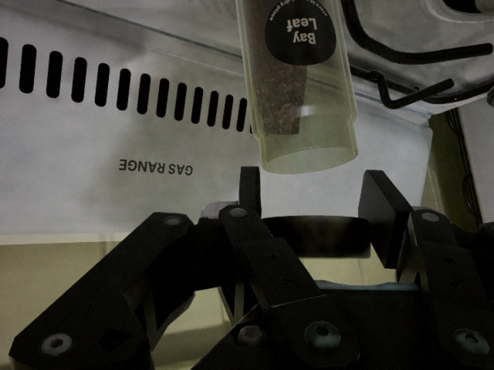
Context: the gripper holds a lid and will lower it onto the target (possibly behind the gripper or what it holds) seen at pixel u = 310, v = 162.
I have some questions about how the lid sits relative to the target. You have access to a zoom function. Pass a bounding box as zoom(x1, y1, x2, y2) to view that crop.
zoom(230, 110, 410, 290)
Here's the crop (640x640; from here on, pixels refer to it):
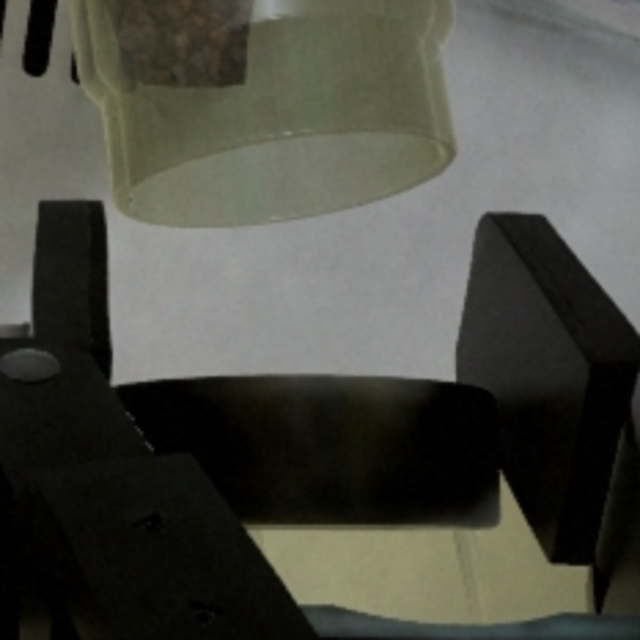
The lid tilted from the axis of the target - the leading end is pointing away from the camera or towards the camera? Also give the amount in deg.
0°
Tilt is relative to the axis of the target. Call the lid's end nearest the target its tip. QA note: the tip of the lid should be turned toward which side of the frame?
Left
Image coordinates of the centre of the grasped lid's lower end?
(286, 395)
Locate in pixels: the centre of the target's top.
(285, 185)
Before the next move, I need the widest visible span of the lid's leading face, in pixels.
410 px
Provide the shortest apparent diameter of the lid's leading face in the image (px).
40 px
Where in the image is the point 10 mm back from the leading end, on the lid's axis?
(288, 489)
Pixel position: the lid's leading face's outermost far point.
(290, 413)
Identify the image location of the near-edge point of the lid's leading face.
(280, 373)
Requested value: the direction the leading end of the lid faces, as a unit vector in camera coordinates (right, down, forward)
[0.01, -0.98, 0.18]
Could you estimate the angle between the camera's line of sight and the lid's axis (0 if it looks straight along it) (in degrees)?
84°
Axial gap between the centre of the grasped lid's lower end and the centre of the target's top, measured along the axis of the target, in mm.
23.1 mm
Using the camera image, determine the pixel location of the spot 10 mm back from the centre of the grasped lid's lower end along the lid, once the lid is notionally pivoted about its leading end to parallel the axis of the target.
(300, 488)
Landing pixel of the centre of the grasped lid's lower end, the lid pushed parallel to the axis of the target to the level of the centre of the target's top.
(256, 190)
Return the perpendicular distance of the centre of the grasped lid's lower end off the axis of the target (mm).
3.2 mm
